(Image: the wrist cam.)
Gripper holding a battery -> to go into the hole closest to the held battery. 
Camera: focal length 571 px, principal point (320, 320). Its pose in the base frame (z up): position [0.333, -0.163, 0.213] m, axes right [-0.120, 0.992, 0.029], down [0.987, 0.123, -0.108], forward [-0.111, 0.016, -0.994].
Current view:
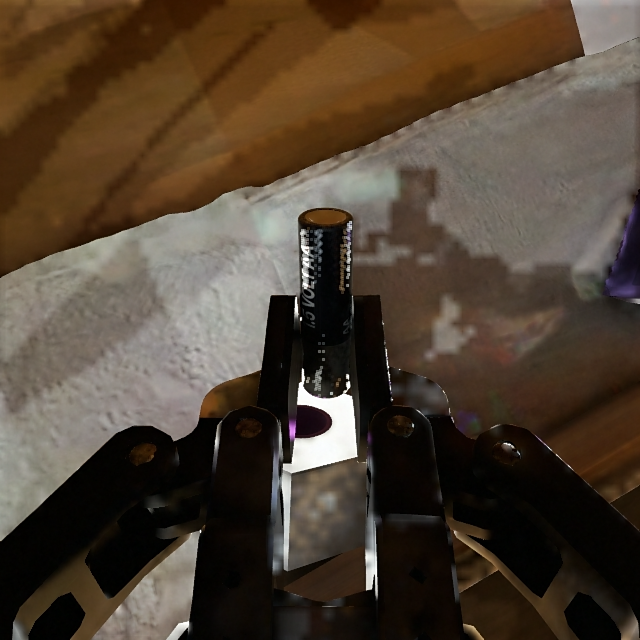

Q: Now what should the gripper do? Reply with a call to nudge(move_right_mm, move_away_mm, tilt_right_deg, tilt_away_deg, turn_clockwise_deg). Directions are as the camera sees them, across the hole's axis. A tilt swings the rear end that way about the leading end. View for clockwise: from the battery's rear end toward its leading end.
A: nudge(-6.8, 1.8, 1, 11, 0)

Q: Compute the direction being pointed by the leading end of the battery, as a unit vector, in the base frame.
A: [0.80, 0.09, -0.59]

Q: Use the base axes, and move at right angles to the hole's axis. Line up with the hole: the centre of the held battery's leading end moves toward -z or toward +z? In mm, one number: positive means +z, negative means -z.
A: -1.8

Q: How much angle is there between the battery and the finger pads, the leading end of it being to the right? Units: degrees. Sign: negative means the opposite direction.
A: -2

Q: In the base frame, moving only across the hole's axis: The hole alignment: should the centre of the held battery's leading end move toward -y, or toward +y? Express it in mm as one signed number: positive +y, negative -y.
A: -6.8

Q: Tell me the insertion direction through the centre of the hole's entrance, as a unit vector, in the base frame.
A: [0.90, 0.07, -0.43]
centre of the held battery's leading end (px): (326, 387)
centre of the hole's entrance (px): (300, 420)
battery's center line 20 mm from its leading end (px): (328, 324)
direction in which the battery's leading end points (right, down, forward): [-0.02, 0.87, 0.50]
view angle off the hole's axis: 61°
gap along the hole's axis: 11.7 mm
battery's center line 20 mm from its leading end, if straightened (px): (330, 318)
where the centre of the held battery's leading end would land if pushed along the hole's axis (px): (324, 424)
